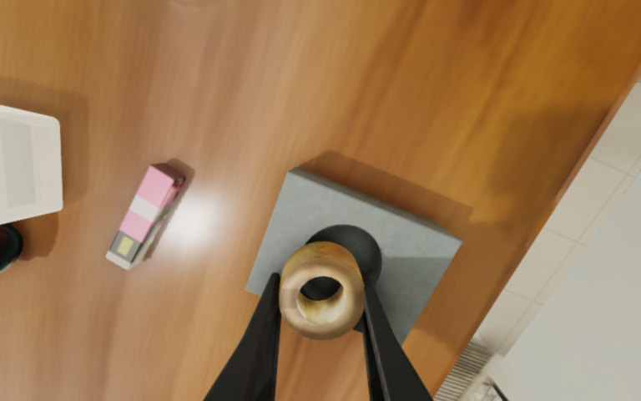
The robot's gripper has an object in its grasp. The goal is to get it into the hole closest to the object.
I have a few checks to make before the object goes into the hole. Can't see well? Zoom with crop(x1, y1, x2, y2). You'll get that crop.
crop(230, 180, 450, 400)
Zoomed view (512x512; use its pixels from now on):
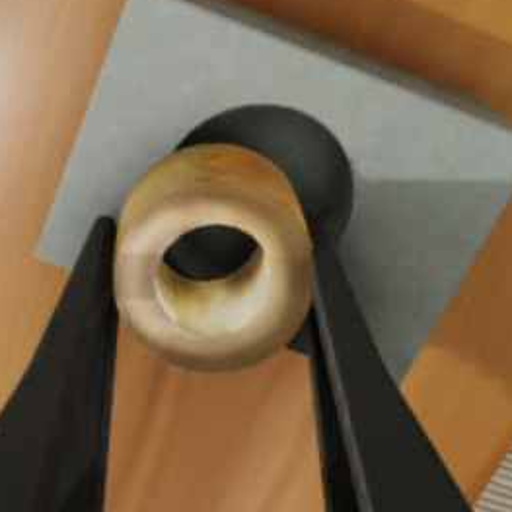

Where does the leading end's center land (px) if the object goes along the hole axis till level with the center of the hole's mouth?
(207, 231)

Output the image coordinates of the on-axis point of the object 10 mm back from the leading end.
(206, 259)

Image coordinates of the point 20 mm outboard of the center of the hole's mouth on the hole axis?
(257, 253)

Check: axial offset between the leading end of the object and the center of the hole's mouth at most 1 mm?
Yes

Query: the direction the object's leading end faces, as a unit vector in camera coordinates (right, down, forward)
[0.02, -0.23, 0.97]

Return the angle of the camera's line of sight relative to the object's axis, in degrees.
33 degrees

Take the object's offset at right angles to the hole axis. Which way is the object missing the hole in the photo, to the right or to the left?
It's missing it to the left.

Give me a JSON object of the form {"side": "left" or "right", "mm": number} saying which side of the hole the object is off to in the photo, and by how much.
{"side": "left", "mm": 10.7}

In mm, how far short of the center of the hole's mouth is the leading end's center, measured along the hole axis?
0.9 mm

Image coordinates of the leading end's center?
(207, 233)

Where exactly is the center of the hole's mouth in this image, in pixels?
(253, 202)

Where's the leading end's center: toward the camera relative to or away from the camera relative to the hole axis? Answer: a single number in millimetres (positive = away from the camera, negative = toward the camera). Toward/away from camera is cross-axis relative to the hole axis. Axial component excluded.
7.6

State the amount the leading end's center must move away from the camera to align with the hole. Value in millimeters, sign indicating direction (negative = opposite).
-7.6

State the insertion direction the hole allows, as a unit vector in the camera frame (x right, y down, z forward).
[0.03, -0.22, 0.97]

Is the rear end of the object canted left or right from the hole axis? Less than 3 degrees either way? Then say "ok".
ok
